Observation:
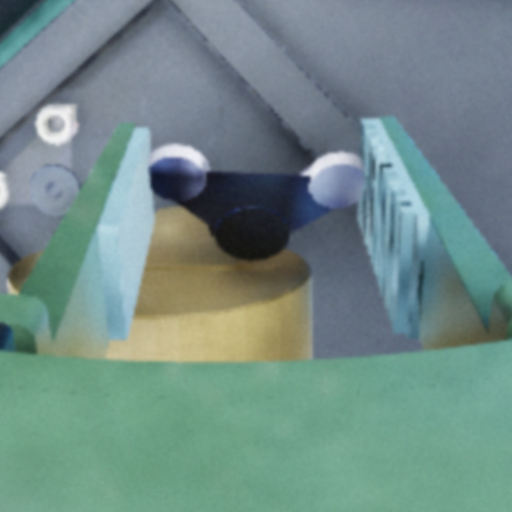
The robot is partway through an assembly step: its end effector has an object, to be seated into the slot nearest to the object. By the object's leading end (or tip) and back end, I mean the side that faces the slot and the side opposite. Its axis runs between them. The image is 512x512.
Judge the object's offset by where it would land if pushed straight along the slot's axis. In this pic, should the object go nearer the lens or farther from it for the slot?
Farther
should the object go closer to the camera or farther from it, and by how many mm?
farther from the camera, 5.5 mm
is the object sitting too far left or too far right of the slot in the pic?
too far right
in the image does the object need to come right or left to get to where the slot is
left
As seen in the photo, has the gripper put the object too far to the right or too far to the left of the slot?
It has put it too far to the right.
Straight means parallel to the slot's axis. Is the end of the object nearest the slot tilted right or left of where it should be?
left
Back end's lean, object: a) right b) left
a
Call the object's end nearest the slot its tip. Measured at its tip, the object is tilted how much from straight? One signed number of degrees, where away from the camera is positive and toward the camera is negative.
+29°
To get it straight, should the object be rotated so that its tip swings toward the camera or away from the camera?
Toward the camera
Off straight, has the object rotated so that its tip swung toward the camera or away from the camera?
Away from the camera
